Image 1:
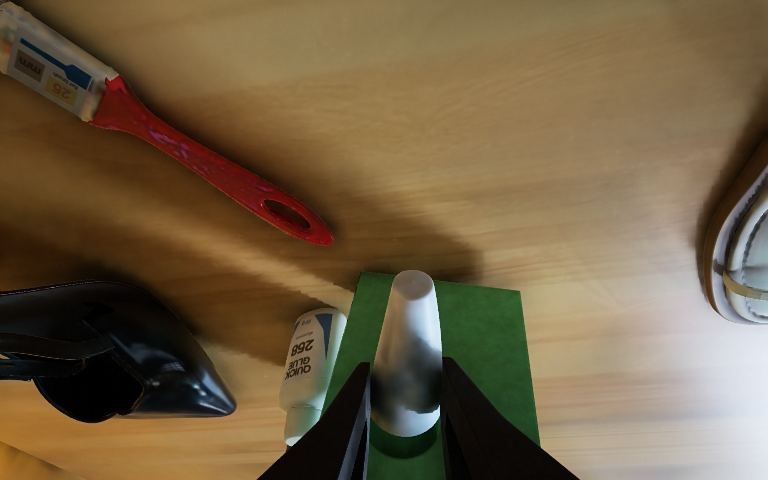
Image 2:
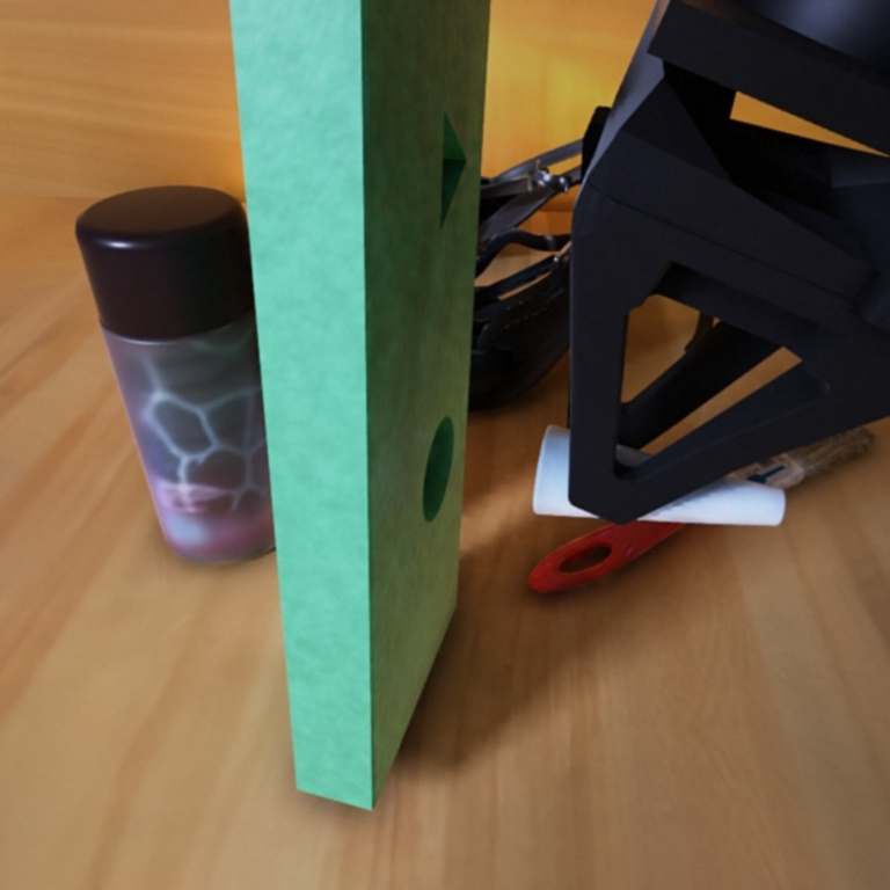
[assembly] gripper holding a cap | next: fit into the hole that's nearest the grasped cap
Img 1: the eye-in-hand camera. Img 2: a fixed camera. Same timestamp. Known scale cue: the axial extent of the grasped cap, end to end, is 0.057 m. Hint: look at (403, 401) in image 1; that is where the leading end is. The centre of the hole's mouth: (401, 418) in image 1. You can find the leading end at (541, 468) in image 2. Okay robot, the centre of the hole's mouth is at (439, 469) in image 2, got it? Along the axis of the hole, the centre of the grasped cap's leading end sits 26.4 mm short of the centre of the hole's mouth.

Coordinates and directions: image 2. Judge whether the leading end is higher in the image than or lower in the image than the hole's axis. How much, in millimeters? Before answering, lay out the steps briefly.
Leading end at (541, 468), hole at (439, 469)
Gap along the axis ≈ 26.4 mm
Pushed straight in, it lands at (439, 451)
Its miss has a component of 17.5 px up in the image
Scale that way ≈ 3.86 px/mm
Offset = 17.5 / 3.86 = 4.5 mm
Answer: Higher, 4.5 mm
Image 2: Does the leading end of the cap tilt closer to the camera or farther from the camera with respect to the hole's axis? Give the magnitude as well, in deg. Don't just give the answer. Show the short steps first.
Leading end at (541, 468)
50 mm back along its center line: (752, 502)
If it were straight, that would be at (752, 504)
The difference has a component of 0.1 px farther from the camera
At about 0.8 px/mm, that's 0.1 / 0.8 = 0.1 mm
Its rear end leans asin(0.1 / 50) = 0° that way
Answer: 0°
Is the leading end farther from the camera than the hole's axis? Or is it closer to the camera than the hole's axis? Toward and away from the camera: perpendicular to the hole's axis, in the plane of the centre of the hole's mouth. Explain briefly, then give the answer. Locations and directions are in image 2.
Image 2: leading end at (541, 468), hole at (439, 469)
Image 1: leading end at (403, 401), hole at (401, 418)
Let g be the gap along the axis, d the offset away from image 2's camera, and s the offset downward in image 2
s ≈ -4.5 mm
In image 2 it looks 25.0 mm out along the axis: 0.98 g + 0.22 d = 25.0
In image 1 it looks 0.4 mm across the axis (right is positive): -0.84 d + 0.54 s = 0.4
Solving: g = 26.3 mm, d = -3.4 mm
Answer: Closer
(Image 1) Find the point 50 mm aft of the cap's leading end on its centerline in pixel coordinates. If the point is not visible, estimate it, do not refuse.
(411, 301)
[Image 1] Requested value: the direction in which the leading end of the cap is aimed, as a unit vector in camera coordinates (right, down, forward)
[0.00, 0.73, 0.68]
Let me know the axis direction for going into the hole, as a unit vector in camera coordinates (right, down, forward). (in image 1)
[-0.01, 0.74, 0.68]
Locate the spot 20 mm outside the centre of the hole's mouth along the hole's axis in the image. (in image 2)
(514, 482)
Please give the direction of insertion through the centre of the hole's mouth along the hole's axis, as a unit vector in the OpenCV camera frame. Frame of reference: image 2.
[-0.96, -0.16, 0.22]
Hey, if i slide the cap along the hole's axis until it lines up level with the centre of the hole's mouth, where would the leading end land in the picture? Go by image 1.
(400, 434)
